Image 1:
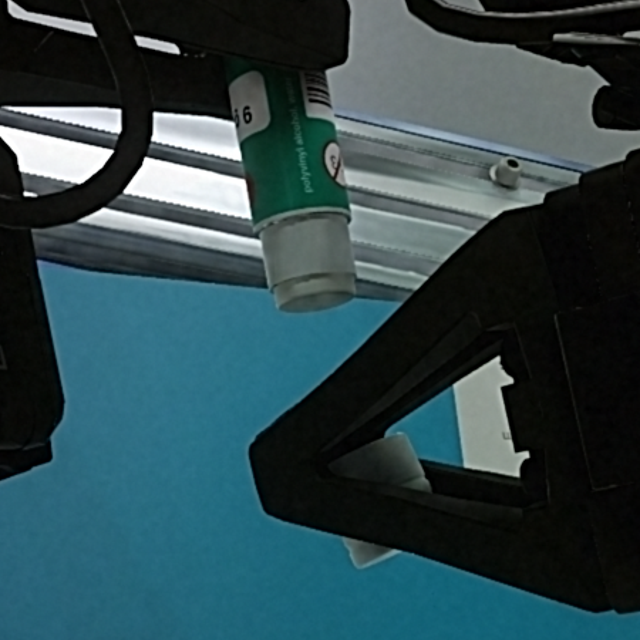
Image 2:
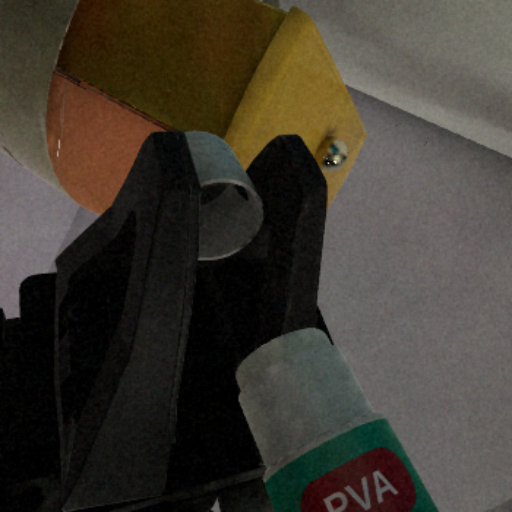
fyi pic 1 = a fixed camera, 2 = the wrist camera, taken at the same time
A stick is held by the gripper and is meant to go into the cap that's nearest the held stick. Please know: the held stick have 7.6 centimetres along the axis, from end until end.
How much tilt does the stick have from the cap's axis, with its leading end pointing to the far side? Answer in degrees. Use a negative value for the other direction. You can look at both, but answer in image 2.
-15
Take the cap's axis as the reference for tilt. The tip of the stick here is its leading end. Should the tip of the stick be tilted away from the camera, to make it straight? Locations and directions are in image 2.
Yes
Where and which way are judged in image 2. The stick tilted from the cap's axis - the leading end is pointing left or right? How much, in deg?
0°
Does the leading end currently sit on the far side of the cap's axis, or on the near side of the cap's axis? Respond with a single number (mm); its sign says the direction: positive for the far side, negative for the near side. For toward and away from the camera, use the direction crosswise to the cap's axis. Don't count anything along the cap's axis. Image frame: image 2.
5.1
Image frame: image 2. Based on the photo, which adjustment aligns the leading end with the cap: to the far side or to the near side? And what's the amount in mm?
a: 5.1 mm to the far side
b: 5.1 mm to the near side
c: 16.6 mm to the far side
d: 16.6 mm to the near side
b
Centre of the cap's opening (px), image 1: [359, 454]
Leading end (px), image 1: [317, 303]
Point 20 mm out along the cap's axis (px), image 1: [315, 361]
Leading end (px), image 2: [280, 353]
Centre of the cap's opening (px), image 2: [216, 221]
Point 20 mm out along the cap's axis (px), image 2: [248, 291]
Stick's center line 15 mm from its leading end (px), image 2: [323, 444]
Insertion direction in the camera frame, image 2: [-0.37, -0.61, 0.70]
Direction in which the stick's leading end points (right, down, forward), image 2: [-0.42, -0.76, 0.49]
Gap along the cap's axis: 30.2 mm
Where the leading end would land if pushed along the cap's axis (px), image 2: [226, 239]
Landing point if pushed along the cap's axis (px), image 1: [383, 443]
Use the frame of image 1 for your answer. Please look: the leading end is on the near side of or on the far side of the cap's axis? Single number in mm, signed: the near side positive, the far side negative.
-0.2
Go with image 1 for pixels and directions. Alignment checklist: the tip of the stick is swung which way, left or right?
left
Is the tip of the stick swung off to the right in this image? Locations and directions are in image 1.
No.
